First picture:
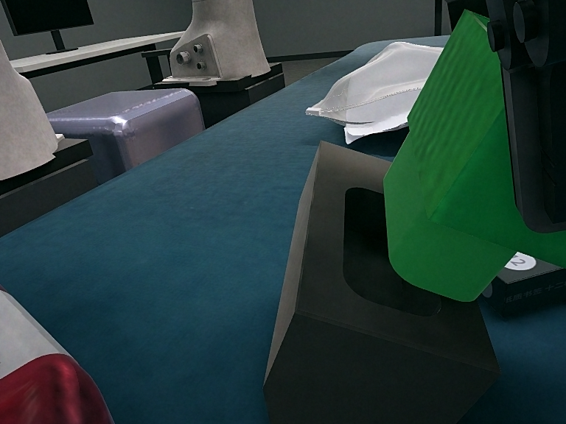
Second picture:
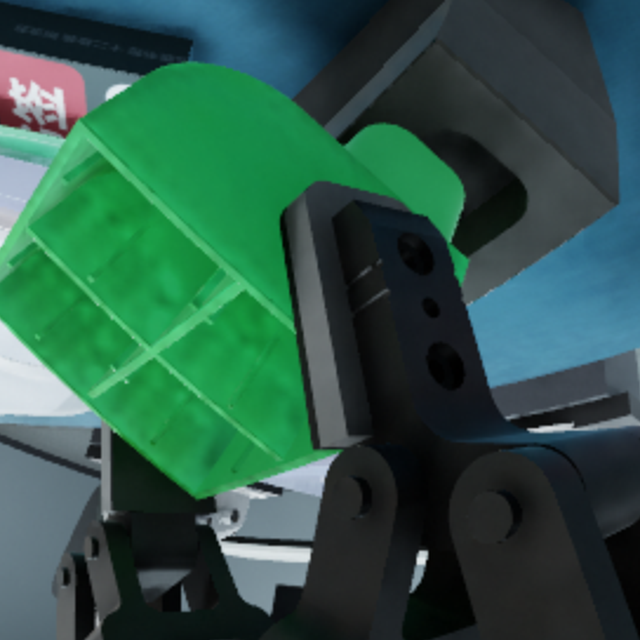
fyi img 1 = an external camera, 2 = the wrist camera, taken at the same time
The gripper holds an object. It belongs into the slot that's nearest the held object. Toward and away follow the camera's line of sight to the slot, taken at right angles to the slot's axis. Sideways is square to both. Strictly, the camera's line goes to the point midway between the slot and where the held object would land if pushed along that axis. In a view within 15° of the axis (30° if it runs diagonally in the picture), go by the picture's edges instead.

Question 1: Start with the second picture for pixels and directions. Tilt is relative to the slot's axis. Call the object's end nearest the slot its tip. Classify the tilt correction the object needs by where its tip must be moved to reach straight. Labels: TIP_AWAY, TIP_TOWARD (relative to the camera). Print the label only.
TIP_TOWARD
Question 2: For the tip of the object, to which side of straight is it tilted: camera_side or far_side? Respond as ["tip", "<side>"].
["tip", "far_side"]
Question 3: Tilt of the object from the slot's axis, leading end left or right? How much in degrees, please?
Right, 1.6°
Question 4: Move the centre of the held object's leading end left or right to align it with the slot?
Right
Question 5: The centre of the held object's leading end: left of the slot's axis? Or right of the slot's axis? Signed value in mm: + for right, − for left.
-12.8
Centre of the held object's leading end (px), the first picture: [424, 229]
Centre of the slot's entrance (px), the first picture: [387, 240]
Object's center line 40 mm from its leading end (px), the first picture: [496, 123]
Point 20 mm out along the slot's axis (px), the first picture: [413, 190]
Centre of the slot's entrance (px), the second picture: [405, 232]
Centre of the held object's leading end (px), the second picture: [346, 226]
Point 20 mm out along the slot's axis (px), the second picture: [379, 291]
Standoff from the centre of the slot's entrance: 4.7 mm
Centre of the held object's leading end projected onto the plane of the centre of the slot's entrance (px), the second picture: [353, 214]
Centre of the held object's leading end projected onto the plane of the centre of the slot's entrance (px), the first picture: [418, 240]
